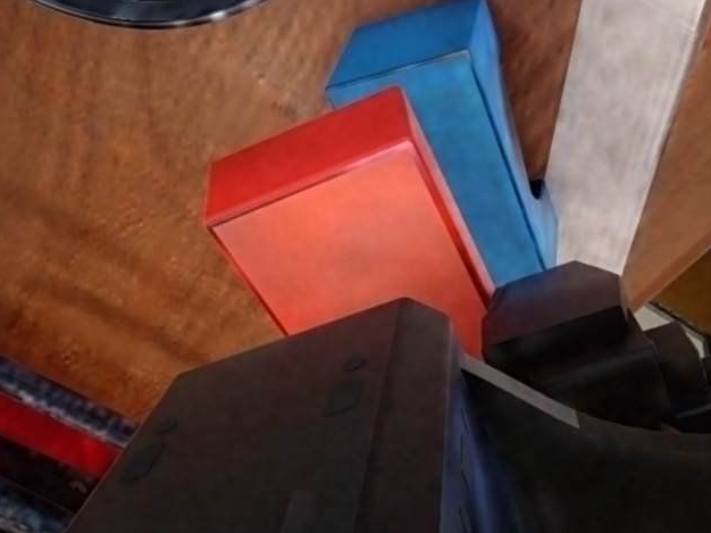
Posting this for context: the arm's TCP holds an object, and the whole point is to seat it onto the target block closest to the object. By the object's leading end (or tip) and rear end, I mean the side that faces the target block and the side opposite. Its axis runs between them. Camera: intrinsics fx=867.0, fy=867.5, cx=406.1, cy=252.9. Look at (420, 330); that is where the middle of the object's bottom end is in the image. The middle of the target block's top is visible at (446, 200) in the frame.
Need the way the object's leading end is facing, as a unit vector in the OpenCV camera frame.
[-0.12, -0.63, 0.77]
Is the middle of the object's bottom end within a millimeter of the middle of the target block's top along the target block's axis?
no
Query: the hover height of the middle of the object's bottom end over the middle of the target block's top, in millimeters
38.3
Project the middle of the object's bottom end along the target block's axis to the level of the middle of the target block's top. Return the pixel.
(449, 198)
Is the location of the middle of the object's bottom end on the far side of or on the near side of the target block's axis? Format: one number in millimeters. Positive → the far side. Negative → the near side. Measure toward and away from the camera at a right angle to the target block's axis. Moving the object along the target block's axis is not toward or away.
-0.7
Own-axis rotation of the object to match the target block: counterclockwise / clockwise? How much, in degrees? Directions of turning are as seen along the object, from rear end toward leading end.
1 degree clockwise
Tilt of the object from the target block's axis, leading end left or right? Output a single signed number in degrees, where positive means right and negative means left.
-16
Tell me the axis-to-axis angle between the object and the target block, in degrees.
16
